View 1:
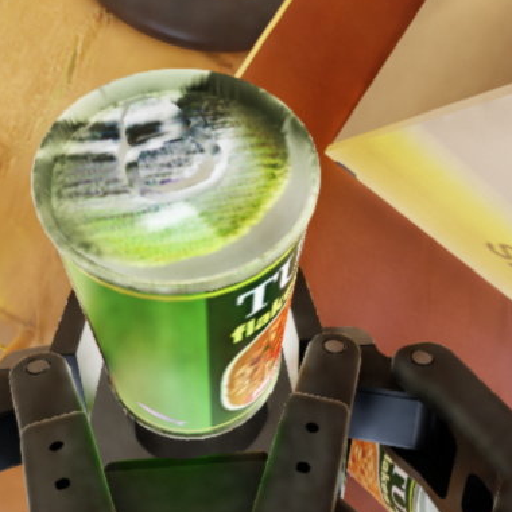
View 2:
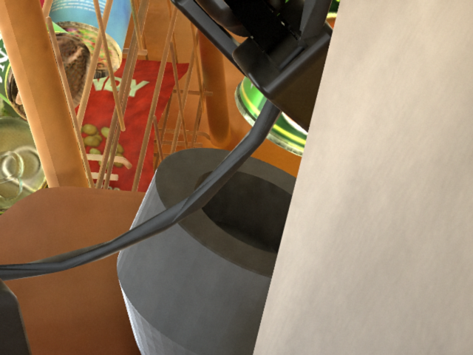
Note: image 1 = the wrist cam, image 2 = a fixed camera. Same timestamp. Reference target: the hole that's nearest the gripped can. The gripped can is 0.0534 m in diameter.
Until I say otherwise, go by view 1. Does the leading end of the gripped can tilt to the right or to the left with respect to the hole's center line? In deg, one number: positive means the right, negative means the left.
-1
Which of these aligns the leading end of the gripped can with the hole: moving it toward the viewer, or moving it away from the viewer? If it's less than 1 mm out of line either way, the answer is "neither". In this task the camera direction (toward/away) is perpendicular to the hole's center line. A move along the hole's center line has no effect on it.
away
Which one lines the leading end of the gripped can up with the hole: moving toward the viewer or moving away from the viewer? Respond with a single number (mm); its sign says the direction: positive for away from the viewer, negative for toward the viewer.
2.7
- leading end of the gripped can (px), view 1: (194, 351)
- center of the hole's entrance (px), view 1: (198, 392)
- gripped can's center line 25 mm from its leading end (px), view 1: (191, 314)
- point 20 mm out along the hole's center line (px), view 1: (195, 372)
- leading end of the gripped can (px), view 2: (298, 121)
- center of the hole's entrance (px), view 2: (257, 211)
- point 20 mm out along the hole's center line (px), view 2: (278, 170)
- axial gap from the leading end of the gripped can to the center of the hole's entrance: 43.7 mm
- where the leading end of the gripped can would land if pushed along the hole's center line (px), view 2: (253, 212)
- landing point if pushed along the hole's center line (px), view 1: (200, 399)
